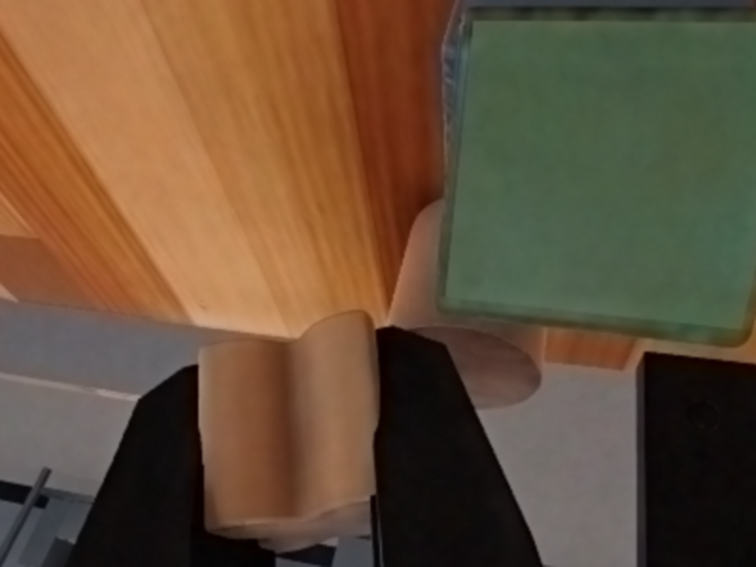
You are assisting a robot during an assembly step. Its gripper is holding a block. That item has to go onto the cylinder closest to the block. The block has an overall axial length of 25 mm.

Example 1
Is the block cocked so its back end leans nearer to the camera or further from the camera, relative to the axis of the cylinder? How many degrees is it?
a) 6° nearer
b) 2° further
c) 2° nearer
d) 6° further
b
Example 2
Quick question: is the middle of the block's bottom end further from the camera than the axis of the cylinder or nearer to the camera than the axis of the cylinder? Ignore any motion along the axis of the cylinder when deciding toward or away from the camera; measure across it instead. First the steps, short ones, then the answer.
Leading end at [309, 361], cylinder at [458, 372]
Gap along the axis ≈ 10.7 mm
Pushed straight on, it lands at [327, 305]
Its miss has a component of 34.5 px nearer to the camera
Scale that way ≈ 3.1 px/mm
Offset = 34.5 / 3.1 = 11.1 mm
Answer: nearer
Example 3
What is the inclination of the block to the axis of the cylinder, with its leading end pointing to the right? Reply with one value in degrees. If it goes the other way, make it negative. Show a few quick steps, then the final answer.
Leading end at [309, 361]
20 mm back along its center line: [319, 491]
If it were straight, that would be at [268, 486]
The difference has a component of 49.7 px to the right
At about 7.33 px/mm, that's 49.7 / 7.33 = 6.8 mm
Its back end leans asin(6.8 / 20) = 20° that way, so its leading end points to the left
Answer: -20
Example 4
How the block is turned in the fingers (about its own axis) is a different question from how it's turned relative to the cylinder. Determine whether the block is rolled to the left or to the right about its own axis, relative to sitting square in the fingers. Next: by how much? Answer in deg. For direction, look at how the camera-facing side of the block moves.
0°
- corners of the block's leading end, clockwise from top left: [193, 344], [366, 304], [403, 375], [265, 404]
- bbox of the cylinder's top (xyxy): [378, 325, 542, 411]
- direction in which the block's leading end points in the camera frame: [-0.12, -0.88, 0.45]
